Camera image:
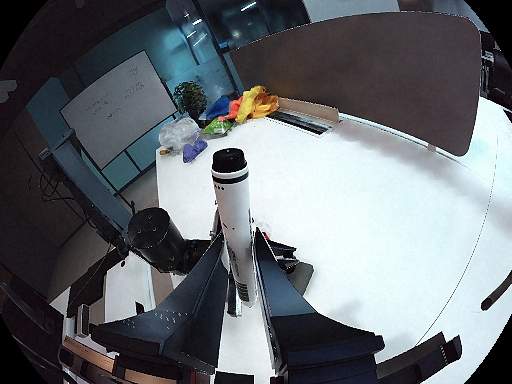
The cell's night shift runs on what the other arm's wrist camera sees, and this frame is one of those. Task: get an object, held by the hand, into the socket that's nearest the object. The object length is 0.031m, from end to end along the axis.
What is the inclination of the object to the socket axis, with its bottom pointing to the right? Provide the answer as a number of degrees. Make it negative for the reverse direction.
0

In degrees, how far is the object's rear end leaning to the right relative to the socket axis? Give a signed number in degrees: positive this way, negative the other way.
0

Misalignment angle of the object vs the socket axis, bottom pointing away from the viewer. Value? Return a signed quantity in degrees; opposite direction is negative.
0
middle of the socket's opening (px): (289, 268)
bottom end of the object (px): (292, 263)
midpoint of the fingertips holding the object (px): (296, 256)
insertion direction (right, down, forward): [0.35, 0.69, 0.63]
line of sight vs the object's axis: 27°
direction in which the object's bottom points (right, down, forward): [0.35, 0.69, 0.63]

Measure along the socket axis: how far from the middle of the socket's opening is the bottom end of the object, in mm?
Can't tell exactly from this far: about 0 to 28 mm. A closer look would settle it.
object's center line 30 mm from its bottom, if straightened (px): (288, 254)
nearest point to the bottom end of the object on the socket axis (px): (289, 266)
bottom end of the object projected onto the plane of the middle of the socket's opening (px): (293, 264)
